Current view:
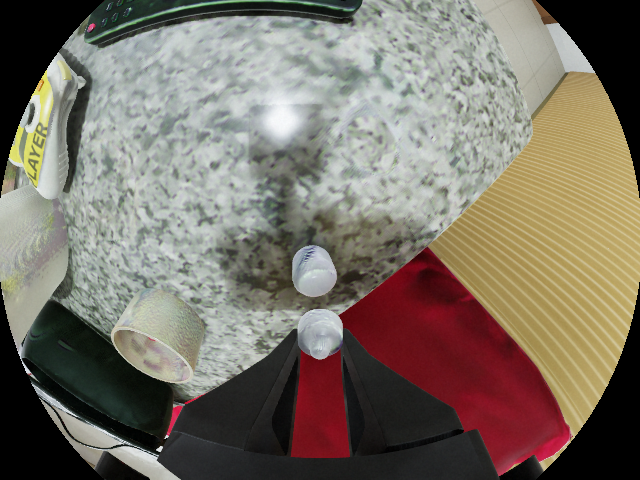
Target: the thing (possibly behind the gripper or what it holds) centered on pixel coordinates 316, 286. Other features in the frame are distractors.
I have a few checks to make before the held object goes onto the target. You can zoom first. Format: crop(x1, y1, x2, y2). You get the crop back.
crop(280, 250, 410, 380)
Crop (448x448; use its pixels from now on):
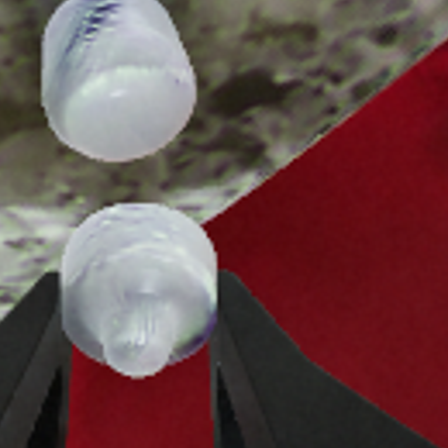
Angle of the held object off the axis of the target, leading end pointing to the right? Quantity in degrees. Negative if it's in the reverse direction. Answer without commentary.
8
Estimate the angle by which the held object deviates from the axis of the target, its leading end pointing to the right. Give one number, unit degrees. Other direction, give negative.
8
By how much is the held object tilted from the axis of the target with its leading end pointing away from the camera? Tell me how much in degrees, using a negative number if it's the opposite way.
12
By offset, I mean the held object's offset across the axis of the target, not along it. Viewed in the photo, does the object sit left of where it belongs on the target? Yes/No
Yes
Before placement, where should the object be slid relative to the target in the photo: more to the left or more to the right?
It should be slid more to the right.
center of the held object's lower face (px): [139, 261]
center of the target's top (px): [126, 126]
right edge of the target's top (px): [172, 116]
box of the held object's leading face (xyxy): [63, 200, 215, 315]
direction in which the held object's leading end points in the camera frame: [0.02, -0.28, 0.96]
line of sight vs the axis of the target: 40°
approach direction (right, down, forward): [-0.14, -0.45, 0.88]
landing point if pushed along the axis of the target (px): [113, 128]
